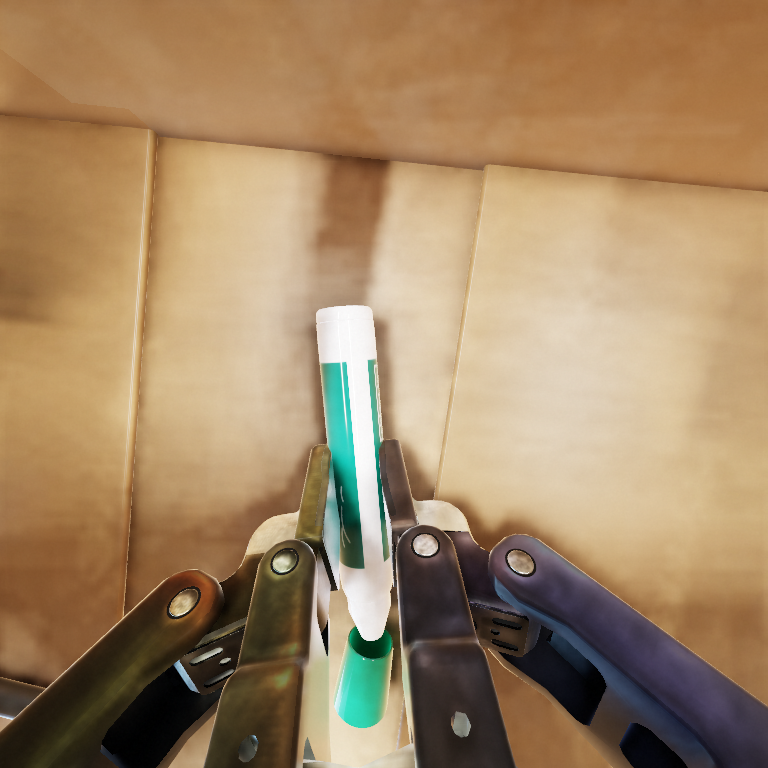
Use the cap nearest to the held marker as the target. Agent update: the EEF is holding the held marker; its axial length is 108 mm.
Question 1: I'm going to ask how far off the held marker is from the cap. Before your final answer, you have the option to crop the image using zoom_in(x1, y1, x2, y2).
zoom_in(280, 510, 500, 730)
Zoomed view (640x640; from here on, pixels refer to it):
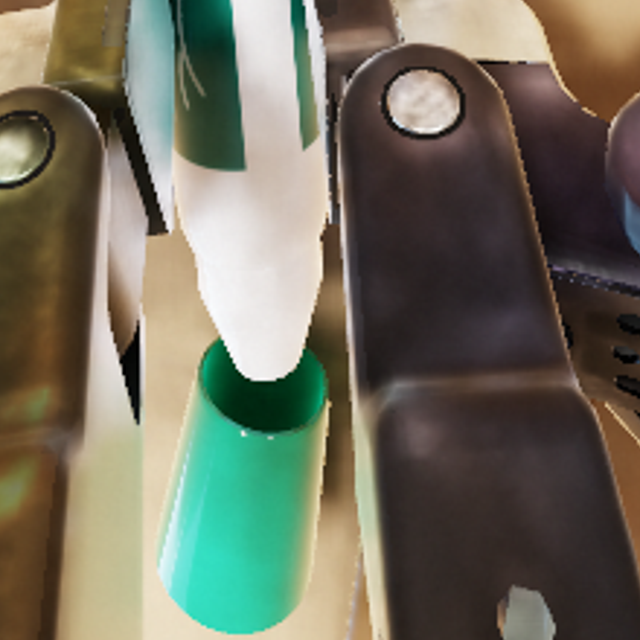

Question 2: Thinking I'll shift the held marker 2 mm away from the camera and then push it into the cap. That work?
Not yet. Tilt the held marker's tail end 14° right and 2° away from the camera, pivoting on its leading end. Then make that move, and push it straight in.

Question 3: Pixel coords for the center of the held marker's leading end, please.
(267,352)

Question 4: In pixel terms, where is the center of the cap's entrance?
(263,378)

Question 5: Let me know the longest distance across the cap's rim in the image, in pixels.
124 px

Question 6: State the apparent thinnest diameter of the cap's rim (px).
100 px

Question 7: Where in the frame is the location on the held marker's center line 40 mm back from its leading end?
(239,27)

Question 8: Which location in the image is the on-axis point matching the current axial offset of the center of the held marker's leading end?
(269,341)

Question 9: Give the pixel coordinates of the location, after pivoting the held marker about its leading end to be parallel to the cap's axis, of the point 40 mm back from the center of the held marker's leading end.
(323,28)

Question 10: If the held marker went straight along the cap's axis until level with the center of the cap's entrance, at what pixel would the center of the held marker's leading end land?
(261,389)

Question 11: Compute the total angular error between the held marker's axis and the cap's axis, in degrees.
14°
